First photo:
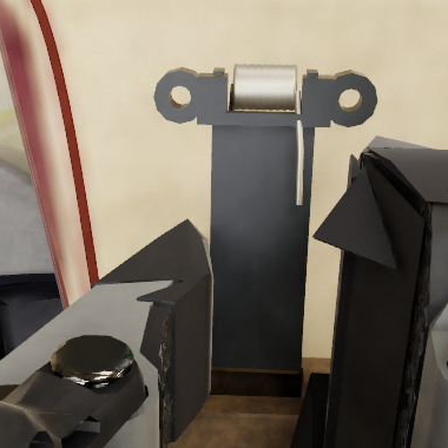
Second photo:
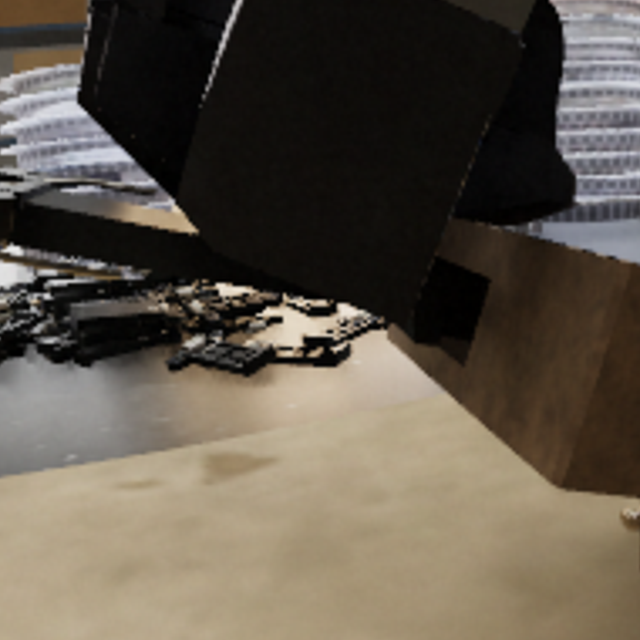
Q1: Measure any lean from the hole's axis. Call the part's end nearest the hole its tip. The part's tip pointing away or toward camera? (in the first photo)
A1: toward
